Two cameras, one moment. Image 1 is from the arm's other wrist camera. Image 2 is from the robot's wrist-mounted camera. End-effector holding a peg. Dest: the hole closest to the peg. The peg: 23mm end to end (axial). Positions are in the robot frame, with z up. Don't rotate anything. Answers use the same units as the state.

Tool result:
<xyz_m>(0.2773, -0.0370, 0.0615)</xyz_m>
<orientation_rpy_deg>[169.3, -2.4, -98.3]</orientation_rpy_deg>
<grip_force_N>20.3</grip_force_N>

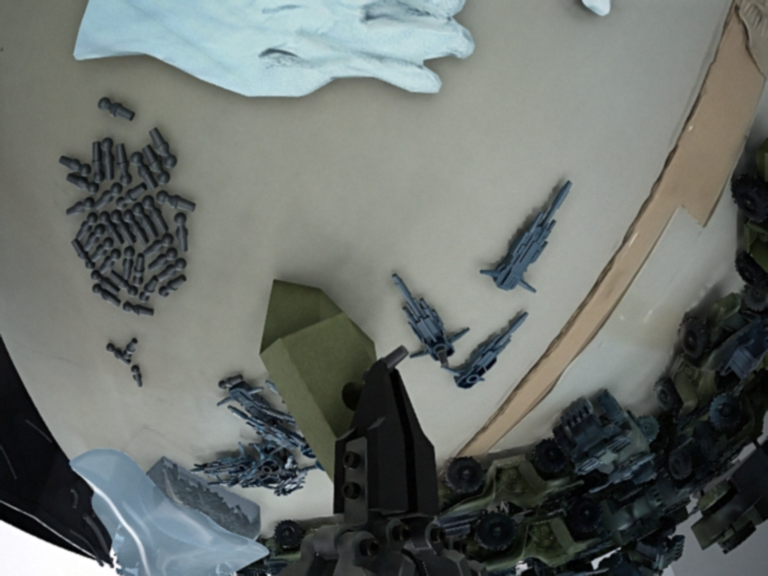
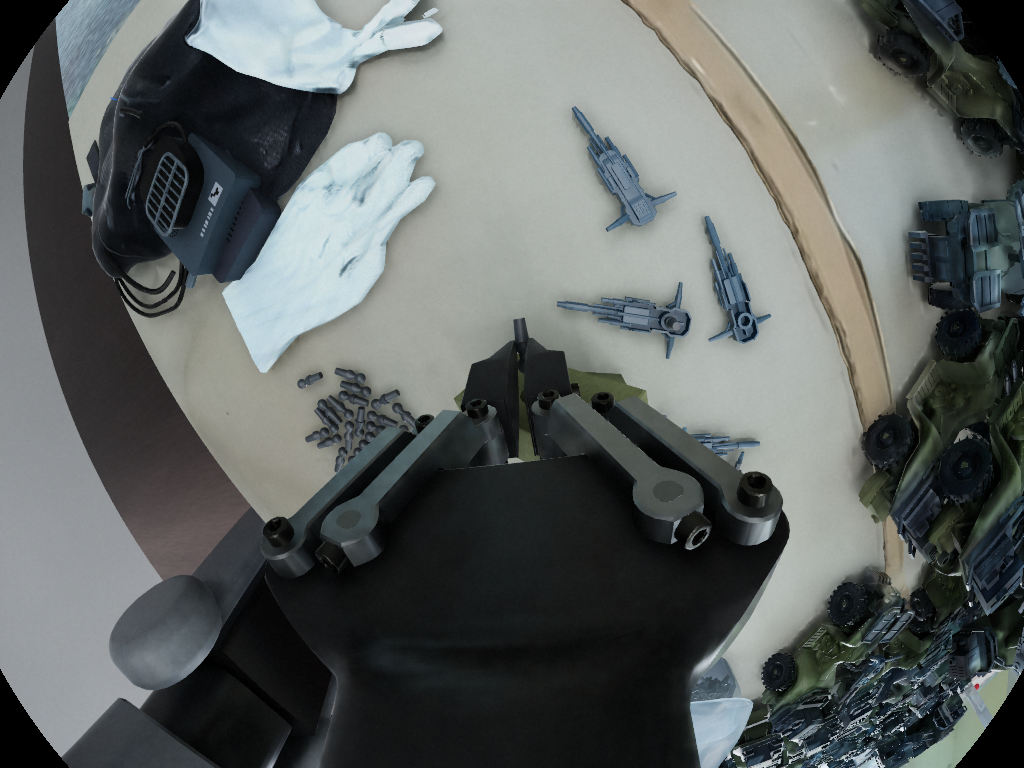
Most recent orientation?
[169.3, -2.4, -98.3]
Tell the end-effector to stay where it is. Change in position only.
(0.0000, 0.0000, 0.0000)
